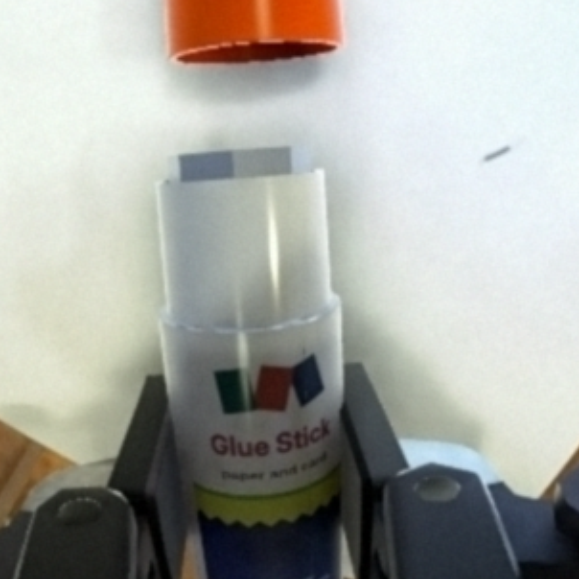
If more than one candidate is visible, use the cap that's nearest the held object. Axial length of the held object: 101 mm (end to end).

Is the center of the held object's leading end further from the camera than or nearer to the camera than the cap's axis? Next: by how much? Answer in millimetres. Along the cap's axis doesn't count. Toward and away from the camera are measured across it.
Hard to tell from this view: probably between 14.0 mm nearer and 3.0 mm nearer. A closer look or another angle would help.

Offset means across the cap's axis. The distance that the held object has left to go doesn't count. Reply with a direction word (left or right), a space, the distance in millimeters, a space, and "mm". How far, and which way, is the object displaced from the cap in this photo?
left 4.0 mm

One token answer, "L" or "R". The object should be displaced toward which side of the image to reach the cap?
R

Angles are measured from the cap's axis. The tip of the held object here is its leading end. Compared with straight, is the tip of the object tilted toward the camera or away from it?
The tip is tilted 4° away from the camera.

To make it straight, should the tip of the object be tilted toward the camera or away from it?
The tip should be tilted 4° toward the camera.
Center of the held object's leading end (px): [237, 150]
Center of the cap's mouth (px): [256, 53]
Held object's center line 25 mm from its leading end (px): [249, 317]
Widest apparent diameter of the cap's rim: 163 px
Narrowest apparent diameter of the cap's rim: 20 px
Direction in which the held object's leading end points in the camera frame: [-0.07, -0.99, -0.11]
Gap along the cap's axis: 14.9 mm
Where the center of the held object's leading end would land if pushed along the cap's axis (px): [230, 49]
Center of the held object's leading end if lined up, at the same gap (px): [263, 146]
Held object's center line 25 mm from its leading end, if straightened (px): [250, 313]
